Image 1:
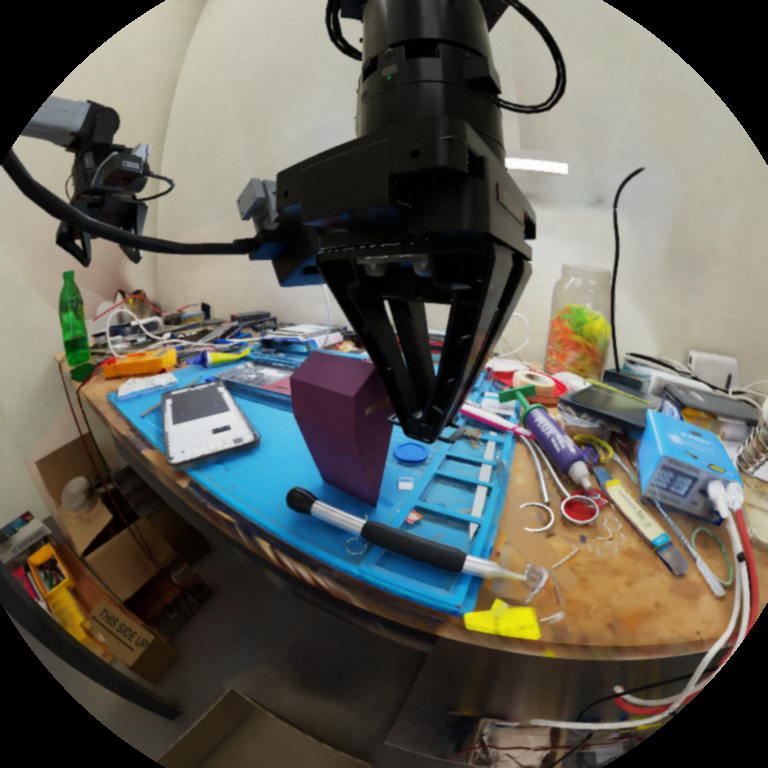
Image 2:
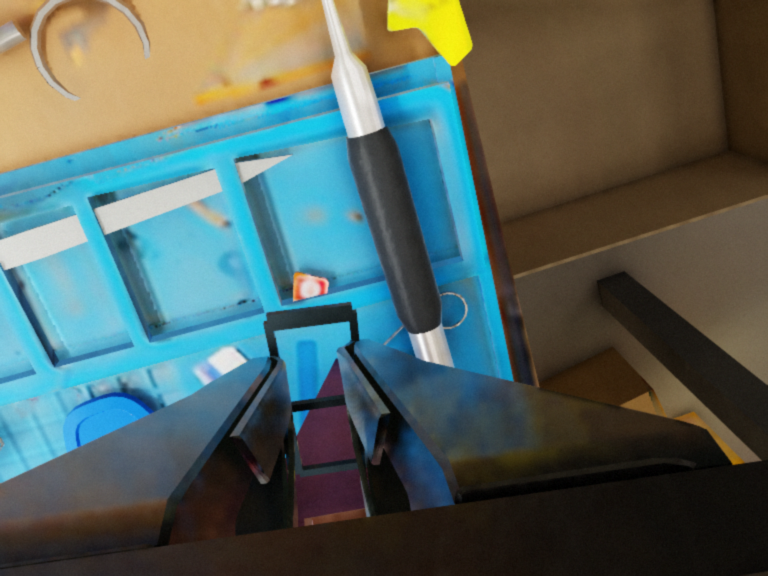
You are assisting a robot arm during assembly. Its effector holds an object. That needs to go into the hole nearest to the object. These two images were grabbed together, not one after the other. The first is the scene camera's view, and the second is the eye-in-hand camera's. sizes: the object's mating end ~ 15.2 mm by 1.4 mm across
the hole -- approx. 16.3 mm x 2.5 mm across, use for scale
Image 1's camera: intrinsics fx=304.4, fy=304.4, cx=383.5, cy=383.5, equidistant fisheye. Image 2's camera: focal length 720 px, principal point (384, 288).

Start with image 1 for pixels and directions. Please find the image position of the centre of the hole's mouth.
(377, 405)

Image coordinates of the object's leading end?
(394, 414)

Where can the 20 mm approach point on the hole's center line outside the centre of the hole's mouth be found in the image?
(415, 416)

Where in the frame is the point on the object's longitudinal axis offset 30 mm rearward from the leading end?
(454, 433)

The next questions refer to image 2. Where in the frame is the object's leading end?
(334, 470)

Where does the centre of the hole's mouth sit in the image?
(355, 515)

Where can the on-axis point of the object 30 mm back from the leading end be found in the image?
(312, 323)

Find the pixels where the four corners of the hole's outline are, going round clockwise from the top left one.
(311, 518), (397, 503), (399, 511), (312, 527)

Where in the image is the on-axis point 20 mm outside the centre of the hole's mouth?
(340, 423)

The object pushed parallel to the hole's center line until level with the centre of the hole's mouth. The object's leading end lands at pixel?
(340, 505)

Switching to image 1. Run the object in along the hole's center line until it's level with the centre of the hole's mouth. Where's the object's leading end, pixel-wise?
(380, 410)

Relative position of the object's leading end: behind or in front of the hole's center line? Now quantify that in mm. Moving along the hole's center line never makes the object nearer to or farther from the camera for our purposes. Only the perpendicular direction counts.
behind, 4.1 mm

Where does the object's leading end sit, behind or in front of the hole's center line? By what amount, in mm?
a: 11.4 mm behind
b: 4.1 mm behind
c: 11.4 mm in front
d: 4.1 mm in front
b

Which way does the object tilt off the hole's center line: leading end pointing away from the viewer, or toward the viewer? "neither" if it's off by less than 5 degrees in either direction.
neither

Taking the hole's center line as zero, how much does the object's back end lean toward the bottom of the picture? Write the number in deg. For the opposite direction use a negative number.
1

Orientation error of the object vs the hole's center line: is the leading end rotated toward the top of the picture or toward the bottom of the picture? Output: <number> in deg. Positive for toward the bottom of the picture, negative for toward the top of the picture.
-1

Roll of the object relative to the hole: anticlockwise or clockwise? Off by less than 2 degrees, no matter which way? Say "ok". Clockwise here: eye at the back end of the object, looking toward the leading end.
ok

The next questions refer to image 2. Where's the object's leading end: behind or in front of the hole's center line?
behind

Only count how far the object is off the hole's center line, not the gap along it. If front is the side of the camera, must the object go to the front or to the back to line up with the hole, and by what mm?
To the front, 3.7 mm.
